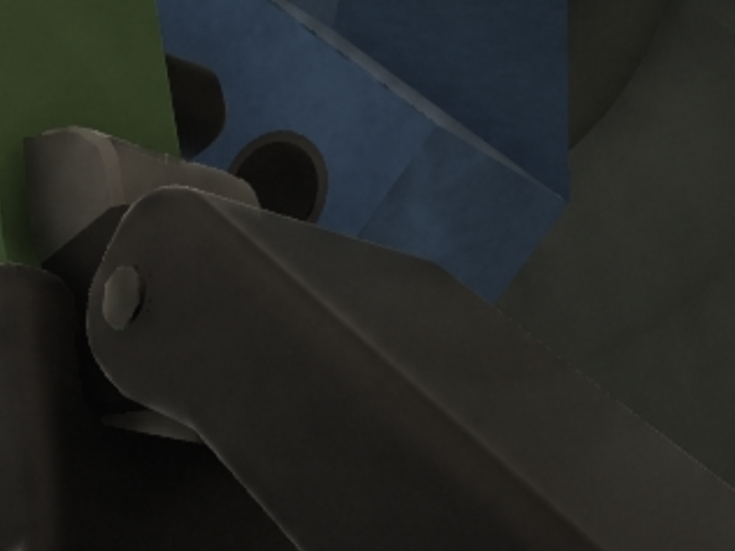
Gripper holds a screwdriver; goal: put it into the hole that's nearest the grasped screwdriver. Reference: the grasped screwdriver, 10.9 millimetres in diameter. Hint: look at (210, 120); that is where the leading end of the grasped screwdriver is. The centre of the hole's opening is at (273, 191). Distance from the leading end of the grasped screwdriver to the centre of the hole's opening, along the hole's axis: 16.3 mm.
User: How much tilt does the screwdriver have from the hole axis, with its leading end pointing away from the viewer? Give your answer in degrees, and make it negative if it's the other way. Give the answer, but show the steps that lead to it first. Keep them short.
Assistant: If it were straight, the screwdriver would be seen about 39° from end-on
It's seen about 54° from end-on
Its tail end leans 54 - 39 = 15° away from the viewer, so its leading end points toward the viewer
Answer: -15
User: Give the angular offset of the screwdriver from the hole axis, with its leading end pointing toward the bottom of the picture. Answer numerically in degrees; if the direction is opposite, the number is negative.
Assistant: -7
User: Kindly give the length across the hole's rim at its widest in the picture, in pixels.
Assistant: 104 px
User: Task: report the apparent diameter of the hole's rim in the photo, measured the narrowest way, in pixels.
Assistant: 85 px
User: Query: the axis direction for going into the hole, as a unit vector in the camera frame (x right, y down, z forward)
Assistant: [0.60, 0.29, 0.74]
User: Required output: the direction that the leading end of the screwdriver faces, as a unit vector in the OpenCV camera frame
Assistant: [0.80, 0.26, 0.55]
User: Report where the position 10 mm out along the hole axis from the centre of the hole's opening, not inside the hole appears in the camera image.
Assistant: (225, 169)
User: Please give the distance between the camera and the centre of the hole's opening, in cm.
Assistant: 18.9 cm
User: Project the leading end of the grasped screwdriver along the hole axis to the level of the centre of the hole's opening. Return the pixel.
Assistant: (288, 158)
